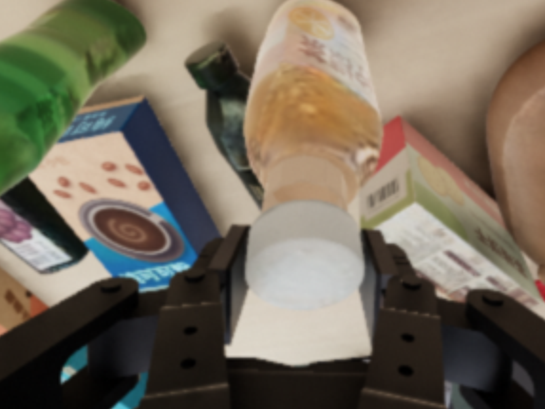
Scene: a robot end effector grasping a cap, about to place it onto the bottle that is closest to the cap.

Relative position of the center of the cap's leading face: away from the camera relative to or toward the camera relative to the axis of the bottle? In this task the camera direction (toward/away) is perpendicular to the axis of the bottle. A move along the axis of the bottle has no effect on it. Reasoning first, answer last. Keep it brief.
Leading end at (304, 236), bottle at (304, 211)
Gap along the axis ≈ 15.3 mm
Pushed straight on, it lands at (306, 204)
Its miss has a component of 6.5 px toward the camera
Scale that way ≈ 1.81 px/mm
Offset = 6.5 / 1.81 = 3.6 mm
=> Toward
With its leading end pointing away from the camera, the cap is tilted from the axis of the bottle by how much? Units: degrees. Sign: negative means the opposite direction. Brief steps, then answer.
If it were straight, the cap would be seen about 51° from end-on
It's seen about 51° from end-on
Its back end leans 51 - 51 = 0°
=> 0
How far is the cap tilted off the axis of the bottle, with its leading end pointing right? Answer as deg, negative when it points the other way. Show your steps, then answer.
Leading end at (304, 236)
10 mm back along its center line: (304, 260)
If it were straight, that would be at (302, 260)
The difference has a component of 2.5 px right
At about 3.0 px/mm, that's 2.5 / 3.0 = 0.8 mm
Its back end leans asin(0.8 / 10) = 5° that way, so its leading end points left
=> -5
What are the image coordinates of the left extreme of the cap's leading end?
(248, 236)
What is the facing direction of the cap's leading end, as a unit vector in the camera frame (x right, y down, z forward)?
[-0.04, -0.59, 0.81]
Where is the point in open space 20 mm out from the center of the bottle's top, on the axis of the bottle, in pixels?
(301, 254)
